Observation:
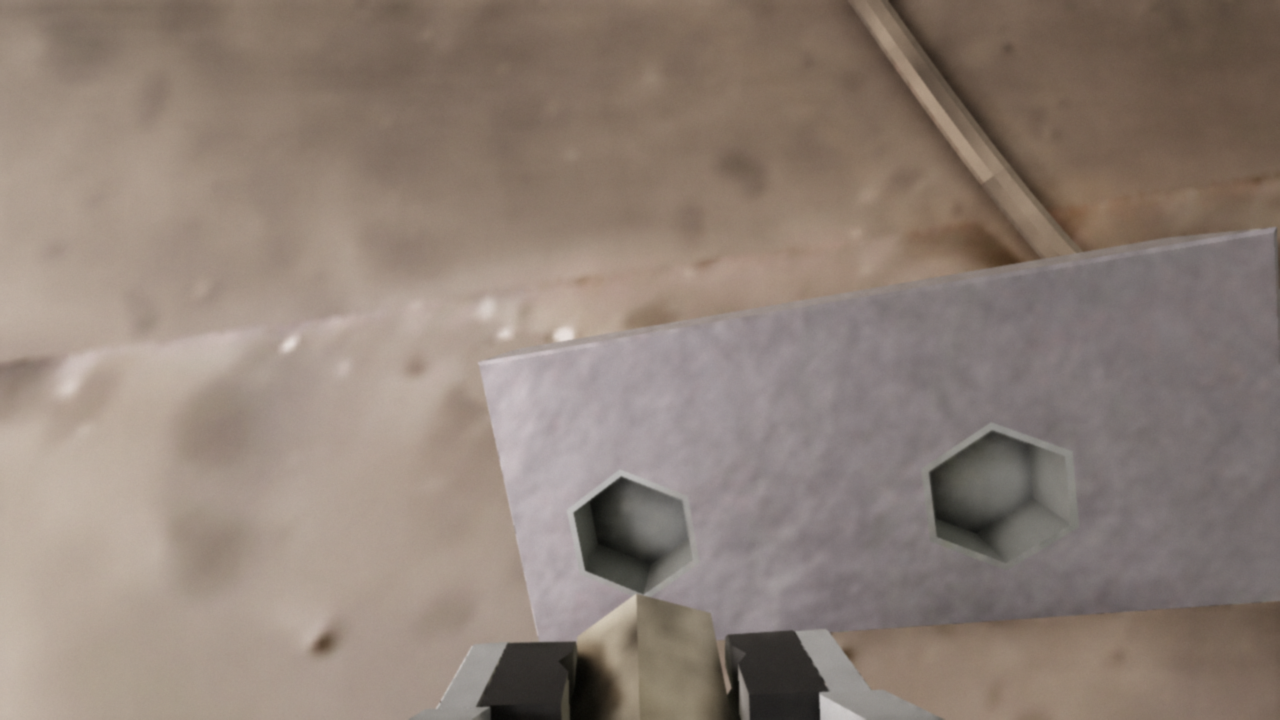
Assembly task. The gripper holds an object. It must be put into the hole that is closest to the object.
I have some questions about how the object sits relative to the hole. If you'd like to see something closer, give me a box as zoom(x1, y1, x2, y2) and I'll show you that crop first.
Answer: zoom(510, 320, 910, 720)
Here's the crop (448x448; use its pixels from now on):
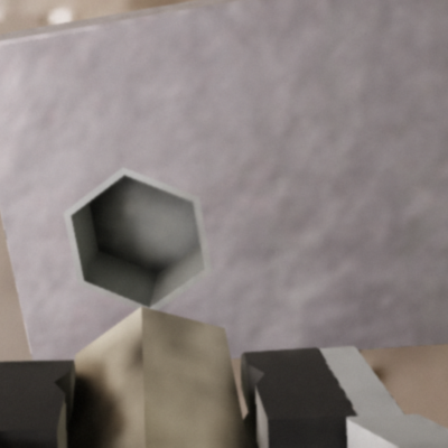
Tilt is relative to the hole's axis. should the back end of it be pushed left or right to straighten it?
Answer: left
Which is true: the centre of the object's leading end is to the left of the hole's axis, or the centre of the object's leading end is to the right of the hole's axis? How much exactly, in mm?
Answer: right, 8.9 mm
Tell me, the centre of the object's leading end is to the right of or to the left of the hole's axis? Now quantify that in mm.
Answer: right, 8.9 mm
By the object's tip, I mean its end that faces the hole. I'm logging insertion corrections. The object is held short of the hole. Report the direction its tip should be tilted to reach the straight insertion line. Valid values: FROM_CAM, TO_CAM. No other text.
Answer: FROM_CAM
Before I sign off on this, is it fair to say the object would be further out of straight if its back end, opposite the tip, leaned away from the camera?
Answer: Yes
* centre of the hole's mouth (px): (137, 242)
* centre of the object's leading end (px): (157, 374)
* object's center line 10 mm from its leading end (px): (161, 441)
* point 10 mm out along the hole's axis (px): (128, 267)
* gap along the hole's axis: 36.5 mm
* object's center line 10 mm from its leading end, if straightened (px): (147, 429)
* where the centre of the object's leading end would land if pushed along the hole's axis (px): (181, 251)
